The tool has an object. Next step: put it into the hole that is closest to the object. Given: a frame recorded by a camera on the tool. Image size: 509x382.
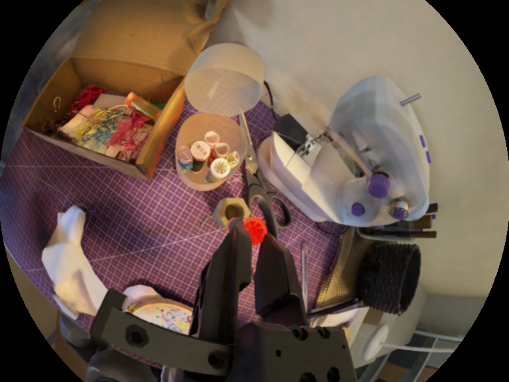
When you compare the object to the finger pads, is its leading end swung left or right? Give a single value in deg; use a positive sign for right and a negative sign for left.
3
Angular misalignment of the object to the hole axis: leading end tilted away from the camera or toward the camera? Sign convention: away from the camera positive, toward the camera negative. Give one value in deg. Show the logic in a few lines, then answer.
If it were straight, the object would be seen about 18° from end-on
It's seen about 12° from end-on
Its back end leans 18 - 12 = 6° toward the camera, so its leading end points away from the camera
Answer: 6
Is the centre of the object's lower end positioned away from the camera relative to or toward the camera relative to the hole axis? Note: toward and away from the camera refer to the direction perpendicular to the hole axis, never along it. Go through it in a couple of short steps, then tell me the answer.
Leading end at (236, 227), hole at (234, 212)
Gap along the axis ≈ 21.8 mm
Pushed straight in, it lands at (229, 226)
Its miss has a component of 5.0 px toward the camera
Scale that way ≈ 0.9 px/mm
Offset = 5.0 / 0.9 = 5.6 mm
Answer: Toward
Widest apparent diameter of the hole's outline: 21 px
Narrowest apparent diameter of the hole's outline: 20 px
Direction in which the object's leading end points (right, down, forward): [-0.30, 0.15, 0.94]
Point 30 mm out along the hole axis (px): (244, 211)
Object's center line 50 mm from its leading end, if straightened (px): (258, 230)
